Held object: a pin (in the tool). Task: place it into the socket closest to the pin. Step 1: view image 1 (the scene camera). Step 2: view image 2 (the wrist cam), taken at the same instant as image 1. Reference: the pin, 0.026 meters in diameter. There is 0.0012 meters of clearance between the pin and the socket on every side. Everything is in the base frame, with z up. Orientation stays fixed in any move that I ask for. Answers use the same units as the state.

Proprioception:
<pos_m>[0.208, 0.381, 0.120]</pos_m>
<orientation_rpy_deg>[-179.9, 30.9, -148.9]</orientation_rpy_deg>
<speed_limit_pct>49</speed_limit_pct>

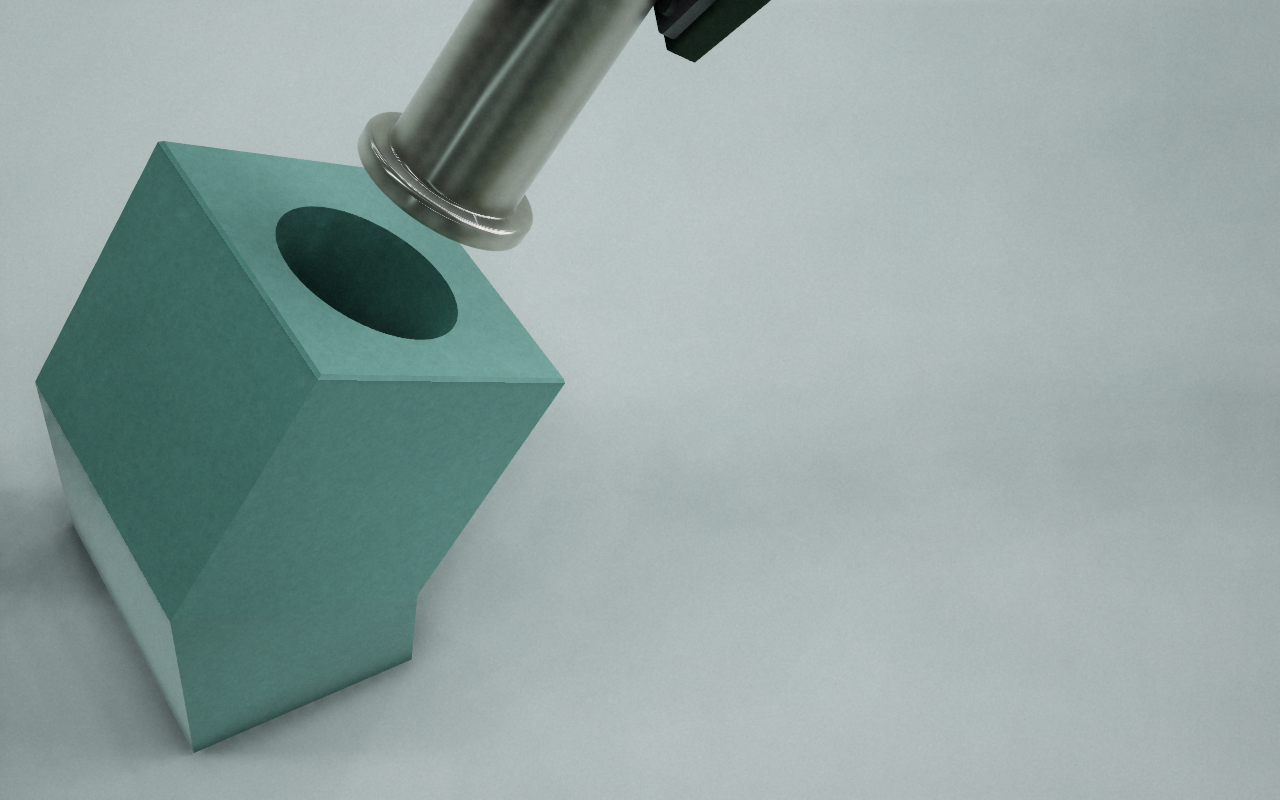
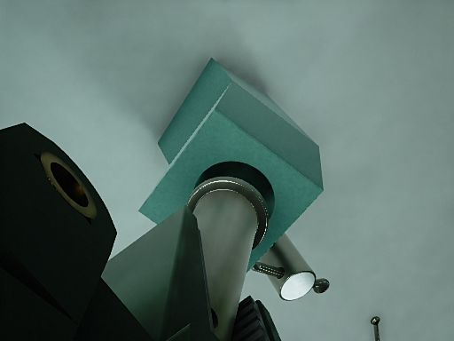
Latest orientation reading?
[-179.9, 30.9, -148.9]
